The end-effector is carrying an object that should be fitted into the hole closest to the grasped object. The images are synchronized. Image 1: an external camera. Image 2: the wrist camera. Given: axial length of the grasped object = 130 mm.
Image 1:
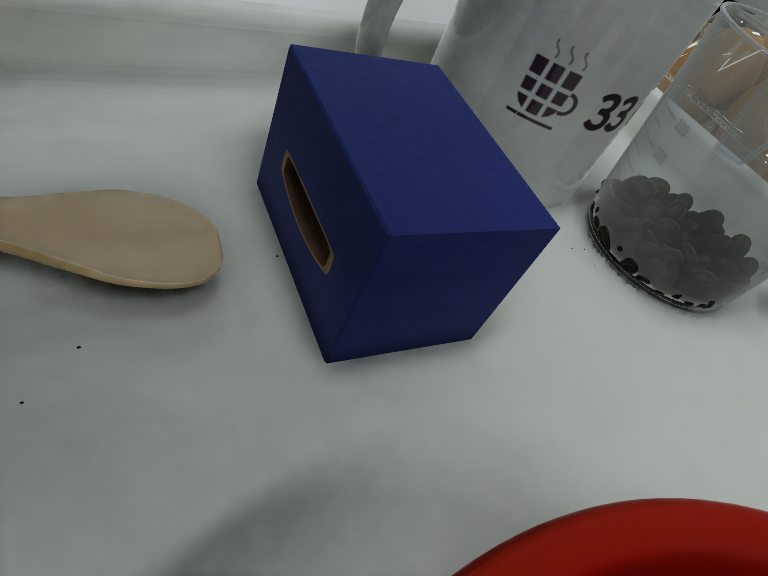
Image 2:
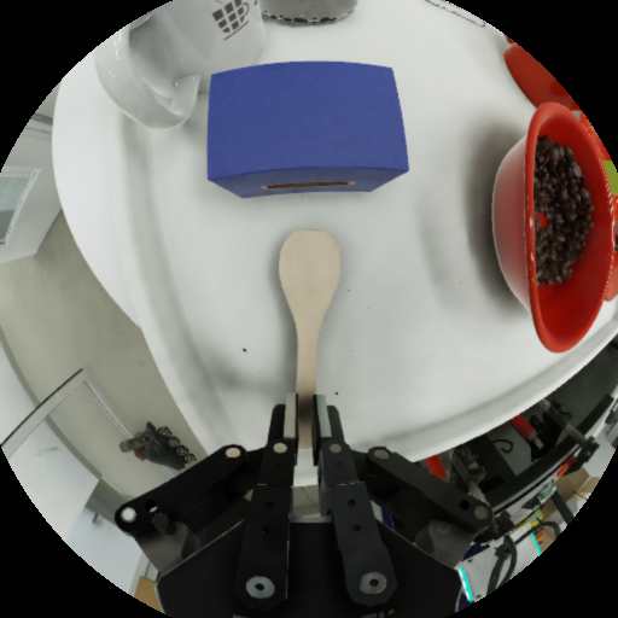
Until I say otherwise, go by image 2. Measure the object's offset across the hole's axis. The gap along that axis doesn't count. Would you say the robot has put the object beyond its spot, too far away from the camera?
Yes

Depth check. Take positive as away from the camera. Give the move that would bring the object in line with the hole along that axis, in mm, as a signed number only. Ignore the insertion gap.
-11.7

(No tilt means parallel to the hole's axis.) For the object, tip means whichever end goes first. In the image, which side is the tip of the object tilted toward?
Right

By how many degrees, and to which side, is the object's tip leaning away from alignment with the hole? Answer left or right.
5 degrees, right

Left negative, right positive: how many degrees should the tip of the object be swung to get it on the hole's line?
-5°

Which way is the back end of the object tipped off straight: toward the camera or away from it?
The back end is tipped toward the camera.

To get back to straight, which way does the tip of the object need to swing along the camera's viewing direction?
Toward the camera

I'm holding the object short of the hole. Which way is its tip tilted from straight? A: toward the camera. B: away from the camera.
B
